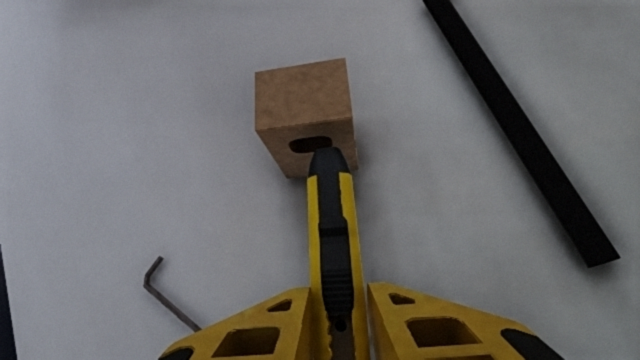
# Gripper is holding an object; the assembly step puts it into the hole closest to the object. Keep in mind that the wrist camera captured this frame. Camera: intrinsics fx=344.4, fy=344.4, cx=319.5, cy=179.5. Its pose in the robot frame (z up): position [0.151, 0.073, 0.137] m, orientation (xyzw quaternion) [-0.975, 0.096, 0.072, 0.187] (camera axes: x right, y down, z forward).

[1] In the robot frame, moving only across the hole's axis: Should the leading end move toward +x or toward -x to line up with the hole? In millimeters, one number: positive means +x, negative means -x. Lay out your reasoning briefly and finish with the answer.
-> Move to the right ≈ -5.6 mm, along [0.99, -0.09, -0.14]
Move away from the viewer ≈ 6.5 mm, along [-0.14, 0.01, -0.99]
x: -5.6 × 0.99 + 6.5 × -0.14 = -6.5 mm
Final answer: -6.5
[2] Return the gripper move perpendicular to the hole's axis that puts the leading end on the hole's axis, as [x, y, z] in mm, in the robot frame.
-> [-6.5, 0.6, -5.6]
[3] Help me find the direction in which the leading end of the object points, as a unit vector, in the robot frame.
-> [0.10, 0.99, -0.07]
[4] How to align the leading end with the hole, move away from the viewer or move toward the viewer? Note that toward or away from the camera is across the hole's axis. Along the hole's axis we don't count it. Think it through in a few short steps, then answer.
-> Leading end at [327, 152], hole at [310, 145]
Gap along the axis ≈ 6.7 mm
Pushed straight in, it lands at [326, 135]
Its miss has a component of 8.8 px toward the viewer
Scale that way ≈ 1.36 px/mm
Offset = 8.8 / 1.36 = 6.5 mm
Final answer: away
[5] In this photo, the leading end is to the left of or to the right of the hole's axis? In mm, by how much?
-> right, 5.6 mm
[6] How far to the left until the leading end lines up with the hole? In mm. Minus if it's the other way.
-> 5.6
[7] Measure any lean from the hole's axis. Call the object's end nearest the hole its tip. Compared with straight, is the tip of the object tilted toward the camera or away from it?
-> The tip is tilted 4° away from the camera.
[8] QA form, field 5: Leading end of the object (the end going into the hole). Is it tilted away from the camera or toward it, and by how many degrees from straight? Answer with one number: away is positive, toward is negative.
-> 4°
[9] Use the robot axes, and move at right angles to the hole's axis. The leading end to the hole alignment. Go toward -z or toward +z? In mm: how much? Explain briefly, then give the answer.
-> Move to the right ≈ -5.6 mm, along [0.99, -0.09, -0.14]
Move away from the viewer ≈ 6.5 mm, along [-0.14, 0.01, -0.99]
z: -5.6 × -0.14 + 6.5 × -0.99 = -5.7 mm
Final answer: -z, 5.7 mm
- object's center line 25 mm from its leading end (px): [332, 224]
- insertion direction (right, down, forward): [-0.07, -0.93, 0.37]
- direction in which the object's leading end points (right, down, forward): [-0.05, -0.90, 0.43]
